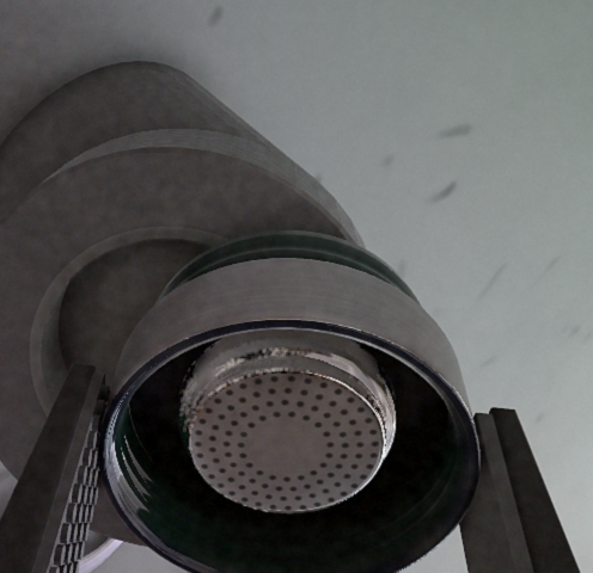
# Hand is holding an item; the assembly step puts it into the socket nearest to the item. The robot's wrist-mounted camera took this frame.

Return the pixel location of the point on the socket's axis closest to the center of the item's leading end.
(166, 383)
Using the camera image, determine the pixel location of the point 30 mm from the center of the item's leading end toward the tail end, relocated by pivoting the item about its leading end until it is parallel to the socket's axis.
(287, 413)
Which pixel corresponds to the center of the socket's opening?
(171, 365)
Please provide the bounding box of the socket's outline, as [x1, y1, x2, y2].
[41, 238, 304, 481]
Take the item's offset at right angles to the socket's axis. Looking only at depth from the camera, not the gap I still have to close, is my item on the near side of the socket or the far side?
It's on the near side.
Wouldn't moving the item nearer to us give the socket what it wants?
No
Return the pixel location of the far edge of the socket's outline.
(157, 480)
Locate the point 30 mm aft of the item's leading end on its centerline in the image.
(285, 446)
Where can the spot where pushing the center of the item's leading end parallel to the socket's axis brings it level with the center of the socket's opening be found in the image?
(285, 332)
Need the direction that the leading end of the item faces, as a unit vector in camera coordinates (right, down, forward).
[0.08, -0.55, 0.83]
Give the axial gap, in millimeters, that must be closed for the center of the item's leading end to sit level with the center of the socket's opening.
9 mm
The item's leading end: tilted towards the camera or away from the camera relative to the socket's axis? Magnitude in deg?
Towards, 14°
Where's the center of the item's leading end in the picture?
(286, 348)
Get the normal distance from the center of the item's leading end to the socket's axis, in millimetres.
28 mm
